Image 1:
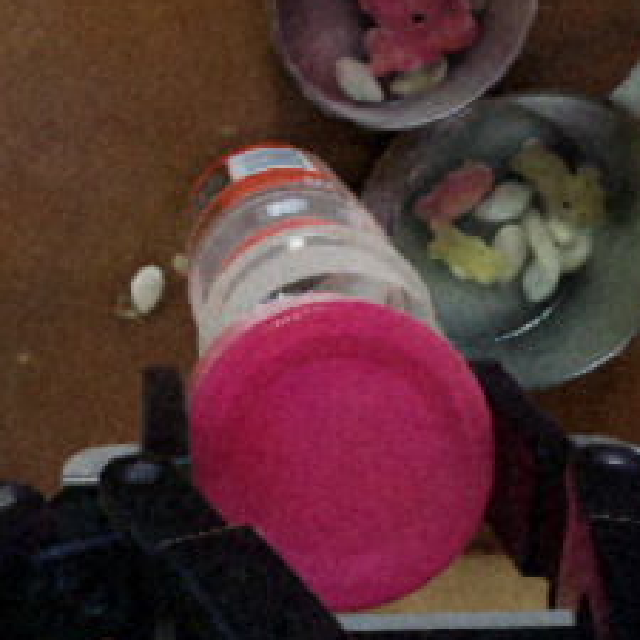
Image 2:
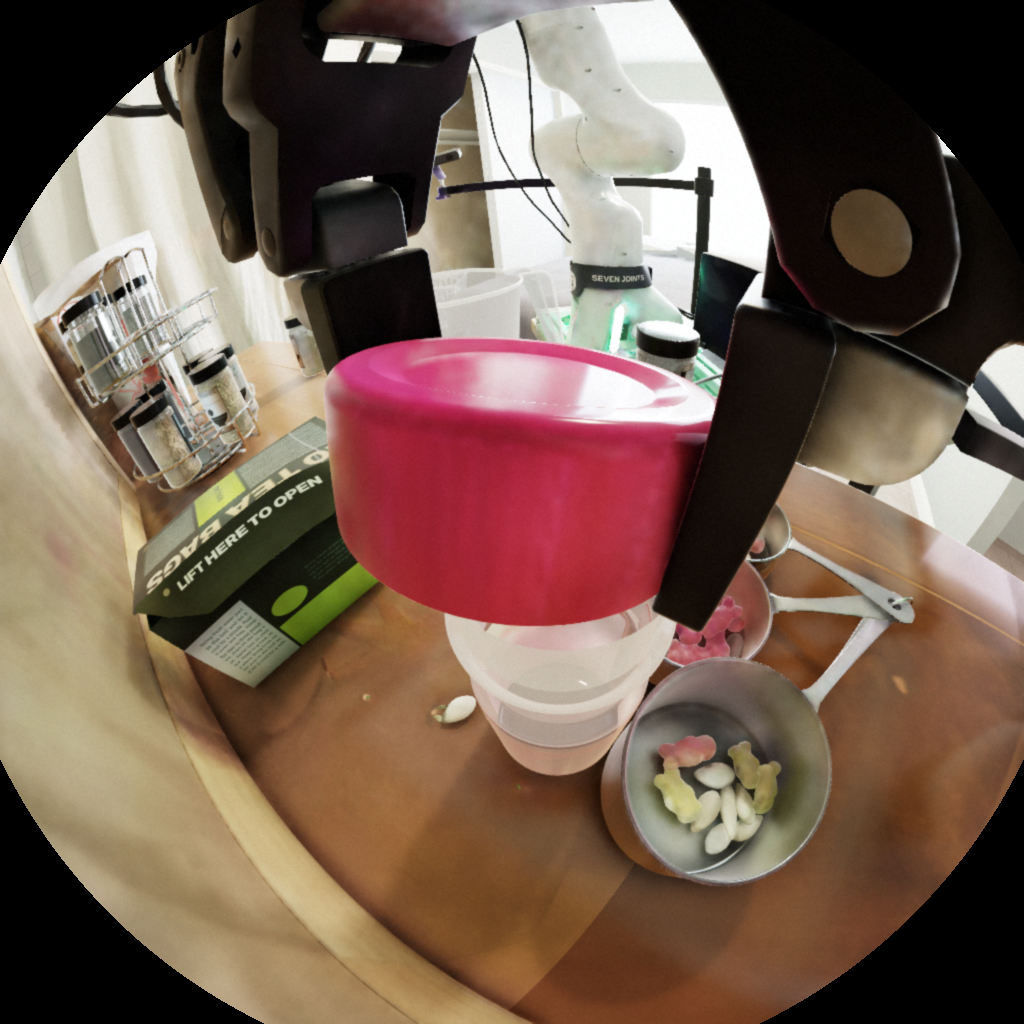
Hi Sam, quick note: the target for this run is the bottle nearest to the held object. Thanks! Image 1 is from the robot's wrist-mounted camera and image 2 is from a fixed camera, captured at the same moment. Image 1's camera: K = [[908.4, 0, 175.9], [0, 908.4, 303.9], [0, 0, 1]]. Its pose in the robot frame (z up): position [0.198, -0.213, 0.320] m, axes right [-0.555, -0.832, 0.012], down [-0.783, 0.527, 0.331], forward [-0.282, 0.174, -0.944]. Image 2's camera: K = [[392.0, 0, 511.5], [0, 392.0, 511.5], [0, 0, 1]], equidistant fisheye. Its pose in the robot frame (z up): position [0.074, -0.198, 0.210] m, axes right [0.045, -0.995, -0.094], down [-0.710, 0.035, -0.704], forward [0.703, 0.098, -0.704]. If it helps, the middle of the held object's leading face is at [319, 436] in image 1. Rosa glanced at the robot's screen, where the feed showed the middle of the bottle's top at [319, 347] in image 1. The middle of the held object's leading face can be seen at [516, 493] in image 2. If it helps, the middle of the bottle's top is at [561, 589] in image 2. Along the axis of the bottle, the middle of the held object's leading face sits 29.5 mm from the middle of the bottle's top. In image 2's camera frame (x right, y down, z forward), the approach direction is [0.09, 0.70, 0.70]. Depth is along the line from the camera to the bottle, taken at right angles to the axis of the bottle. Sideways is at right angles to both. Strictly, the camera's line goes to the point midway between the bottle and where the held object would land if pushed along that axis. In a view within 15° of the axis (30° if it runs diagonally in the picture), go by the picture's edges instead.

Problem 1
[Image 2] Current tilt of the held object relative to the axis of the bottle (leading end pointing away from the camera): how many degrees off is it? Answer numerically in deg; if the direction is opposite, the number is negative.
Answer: -13
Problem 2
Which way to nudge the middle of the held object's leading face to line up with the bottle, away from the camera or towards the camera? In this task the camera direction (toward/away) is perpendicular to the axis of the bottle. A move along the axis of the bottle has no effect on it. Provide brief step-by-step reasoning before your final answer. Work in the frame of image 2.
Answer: Image 2: leading end at [516, 493], bottle at [561, 589]
Image 1: leading end at [319, 436], bottle at [319, 347]
Let g be the gap along the axis, d the offset away from image 2's camera, and s the offset to the right in image 2
s ≈ -6.8 mm
In image 2 it looks 14.2 mm out along the axis: 0.55 g + 0.83 d + 0.06 s = 14.2
In image 1 it looks 15.0 mm out along the axis: 0.41 g - 0.89 d - 0.18 s = 15.0
Solving: g = 29.4 mm, d = -1.9 mm
Answer: away
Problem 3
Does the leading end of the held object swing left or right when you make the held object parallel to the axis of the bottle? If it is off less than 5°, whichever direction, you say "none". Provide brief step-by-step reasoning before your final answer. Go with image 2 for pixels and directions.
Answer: Leading end at [516, 493]
20 mm back along its center line: [530, 360]
If it were straight, that would be at [502, 371]
The difference has a component of 27.6 px right
At about 7.99 px/mm, that's 27.6 / 7.99 = 3.5 mm
Its back end leans asin(3.5 / 20) = 10° that way, so its leading end points left
Answer: right
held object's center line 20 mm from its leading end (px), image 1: [341, 460]
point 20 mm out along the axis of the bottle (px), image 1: [336, 387]
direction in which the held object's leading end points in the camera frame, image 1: [-0.02, -0.05, 1.00]
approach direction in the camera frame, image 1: [-0.01, -0.33, 0.94]
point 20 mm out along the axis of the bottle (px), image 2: [561, 524]
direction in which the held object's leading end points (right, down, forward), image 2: [-0.08, 0.84, 0.53]
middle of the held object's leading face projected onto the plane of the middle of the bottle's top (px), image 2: [528, 598]
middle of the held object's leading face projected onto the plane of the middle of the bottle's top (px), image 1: [297, 371]
